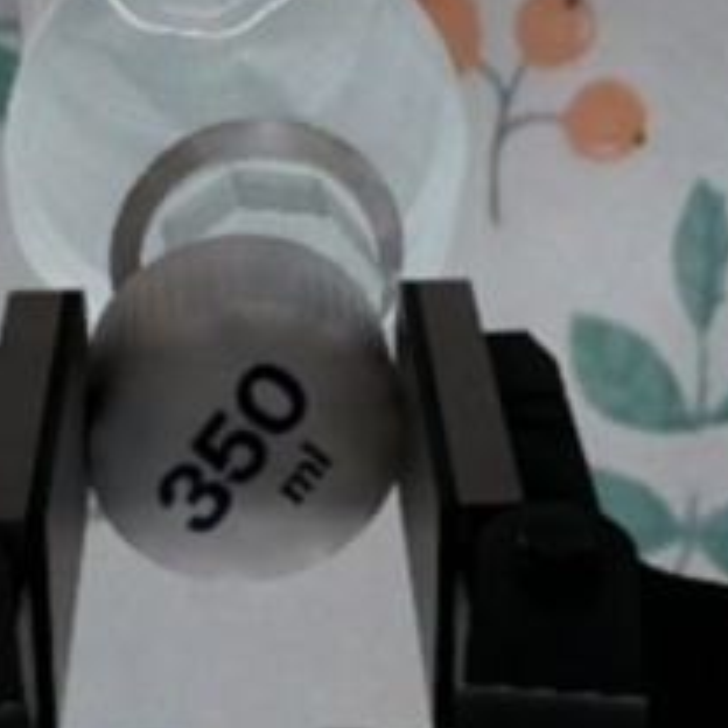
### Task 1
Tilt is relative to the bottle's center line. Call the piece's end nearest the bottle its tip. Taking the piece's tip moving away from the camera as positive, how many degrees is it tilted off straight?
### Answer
-3°

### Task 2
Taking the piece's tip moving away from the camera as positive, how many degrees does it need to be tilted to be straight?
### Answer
3°

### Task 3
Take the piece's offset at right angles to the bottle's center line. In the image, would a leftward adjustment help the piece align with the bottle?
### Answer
No
